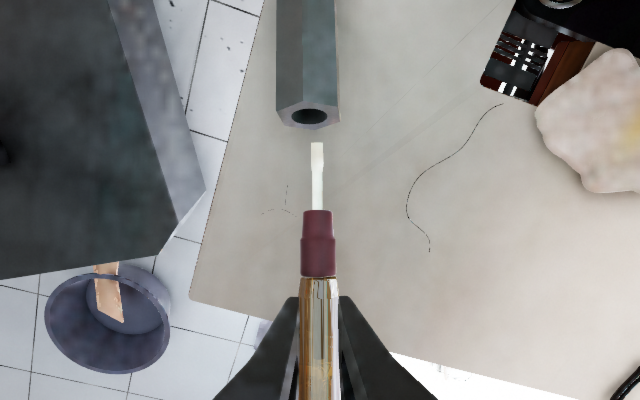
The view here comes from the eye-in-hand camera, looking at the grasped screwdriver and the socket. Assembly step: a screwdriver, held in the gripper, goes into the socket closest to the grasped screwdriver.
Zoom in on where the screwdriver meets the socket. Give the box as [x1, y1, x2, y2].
[190, 70, 450, 330]
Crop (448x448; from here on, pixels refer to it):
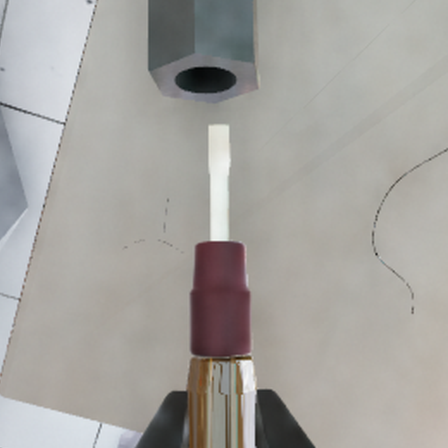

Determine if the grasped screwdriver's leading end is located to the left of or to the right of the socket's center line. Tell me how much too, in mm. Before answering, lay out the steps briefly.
Leading end at (218,125), socket at (205,80)
Gap along the axis ≈ 10.5 mm
Pushed straight in, it lands at (217,73)
Its miss has a component of 12.1 px to the right
Scale that way ≈ 5.19 px/mm
Offset = 12.1 / 5.19 = 2.3 mm
Final answer: right, 2.3 mm

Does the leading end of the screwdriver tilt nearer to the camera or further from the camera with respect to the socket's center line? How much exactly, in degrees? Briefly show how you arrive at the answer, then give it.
If it were straight, the screwdriver would be seen about 69° from end-on
It's seen about 73° from end-on
Its tail end leans 73 - 69 = 4° further from the camera, so its leading end points nearer to the camera
Final answer: nearer, 4 deg

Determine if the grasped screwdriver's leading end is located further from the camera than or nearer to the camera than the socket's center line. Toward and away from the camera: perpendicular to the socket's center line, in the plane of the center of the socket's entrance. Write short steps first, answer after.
Leading end at (218,125), socket at (205,80)
Gap along the axis ≈ 10.5 mm
Pushed straight in, it lands at (217,73)
Its miss has a component of 7.3 px nearer to the camera
Scale that way ≈ 2.29 px/mm
Offset = 7.3 / 2.29 = 3.2 mm
Final answer: nearer

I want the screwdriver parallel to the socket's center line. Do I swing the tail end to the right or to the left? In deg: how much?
0 deg
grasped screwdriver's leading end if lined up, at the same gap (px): (206,131)
